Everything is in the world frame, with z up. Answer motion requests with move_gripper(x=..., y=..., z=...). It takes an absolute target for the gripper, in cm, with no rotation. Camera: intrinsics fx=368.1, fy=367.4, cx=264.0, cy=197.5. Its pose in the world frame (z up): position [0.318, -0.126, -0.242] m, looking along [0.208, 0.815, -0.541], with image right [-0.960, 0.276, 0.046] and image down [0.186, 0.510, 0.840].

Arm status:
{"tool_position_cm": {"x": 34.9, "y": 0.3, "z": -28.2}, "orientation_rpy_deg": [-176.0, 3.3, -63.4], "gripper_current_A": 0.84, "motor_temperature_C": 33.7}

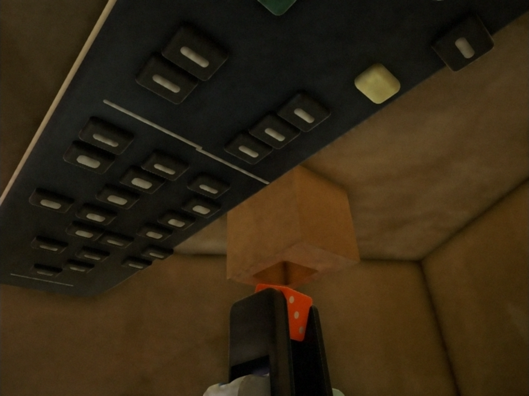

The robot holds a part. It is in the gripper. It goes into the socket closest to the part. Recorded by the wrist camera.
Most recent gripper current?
0.84 A
